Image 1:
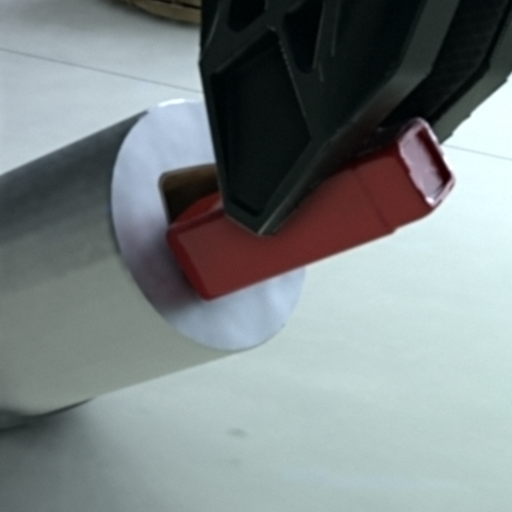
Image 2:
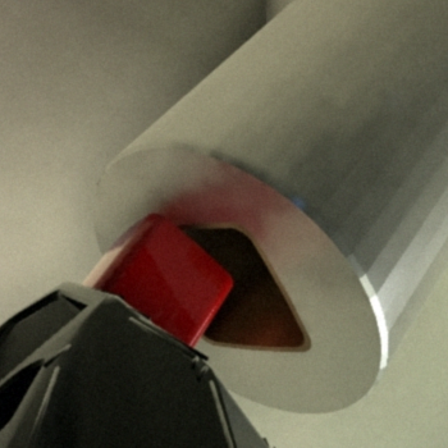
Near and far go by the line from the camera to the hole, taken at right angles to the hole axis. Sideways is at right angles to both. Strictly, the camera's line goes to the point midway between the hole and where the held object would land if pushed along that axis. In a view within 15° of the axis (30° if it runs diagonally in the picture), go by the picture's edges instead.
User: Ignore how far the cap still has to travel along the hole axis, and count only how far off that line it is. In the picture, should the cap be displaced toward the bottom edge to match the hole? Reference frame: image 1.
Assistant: No
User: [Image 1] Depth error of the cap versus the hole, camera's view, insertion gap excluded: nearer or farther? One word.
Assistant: nearer
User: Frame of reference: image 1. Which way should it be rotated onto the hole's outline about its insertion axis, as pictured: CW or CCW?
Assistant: CW
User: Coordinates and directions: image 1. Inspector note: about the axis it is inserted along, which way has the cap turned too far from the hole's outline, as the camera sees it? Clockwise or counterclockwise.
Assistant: counterclockwise
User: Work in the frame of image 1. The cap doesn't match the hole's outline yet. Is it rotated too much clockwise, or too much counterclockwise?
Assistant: It's rotated too much counterclockwise.
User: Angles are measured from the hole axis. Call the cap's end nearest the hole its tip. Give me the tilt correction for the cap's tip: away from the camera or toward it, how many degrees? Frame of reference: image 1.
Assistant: Away from the camera, 6°
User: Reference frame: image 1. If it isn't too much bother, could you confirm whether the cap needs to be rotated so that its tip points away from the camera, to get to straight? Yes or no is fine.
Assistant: Yes
